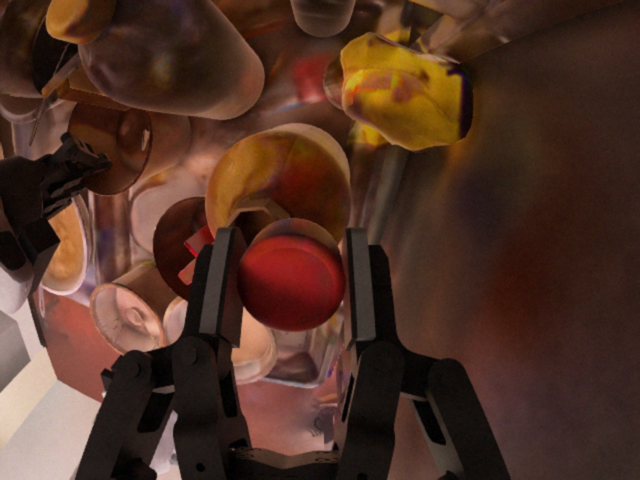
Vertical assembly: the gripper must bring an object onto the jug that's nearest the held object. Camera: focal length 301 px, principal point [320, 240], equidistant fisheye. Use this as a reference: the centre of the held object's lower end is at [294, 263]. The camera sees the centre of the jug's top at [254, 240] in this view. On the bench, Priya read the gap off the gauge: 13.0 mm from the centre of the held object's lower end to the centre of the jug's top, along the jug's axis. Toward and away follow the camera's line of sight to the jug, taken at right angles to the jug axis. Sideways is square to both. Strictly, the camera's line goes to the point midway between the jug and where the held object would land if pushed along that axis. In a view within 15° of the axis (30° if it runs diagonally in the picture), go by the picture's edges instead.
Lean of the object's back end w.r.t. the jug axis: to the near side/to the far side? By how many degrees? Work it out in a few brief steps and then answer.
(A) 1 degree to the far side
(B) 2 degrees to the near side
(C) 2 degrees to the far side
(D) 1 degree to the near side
Leading end at [294, 263]
20 mm back along its center line: [290, 286]
If it were straight, that would be at [289, 288]
The difference has a component of 2.0 px to the near side
At about 2.74 px/mm, that's 2.0 / 2.74 = 0.7 mm
Its back end leans asin(0.7 / 20) = 2° that way, so its leading end points to the far side
=> B
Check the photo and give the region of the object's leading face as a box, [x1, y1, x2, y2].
[248, 217, 341, 304]
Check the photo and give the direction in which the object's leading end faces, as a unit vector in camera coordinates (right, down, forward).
[-0.02, -0.30, 0.95]
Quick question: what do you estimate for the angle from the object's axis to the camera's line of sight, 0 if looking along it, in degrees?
22 degrees
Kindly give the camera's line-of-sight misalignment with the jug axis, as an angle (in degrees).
23 degrees
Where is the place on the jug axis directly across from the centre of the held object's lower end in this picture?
[247, 251]
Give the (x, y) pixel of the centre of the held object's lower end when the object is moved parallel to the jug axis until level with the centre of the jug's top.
[296, 251]
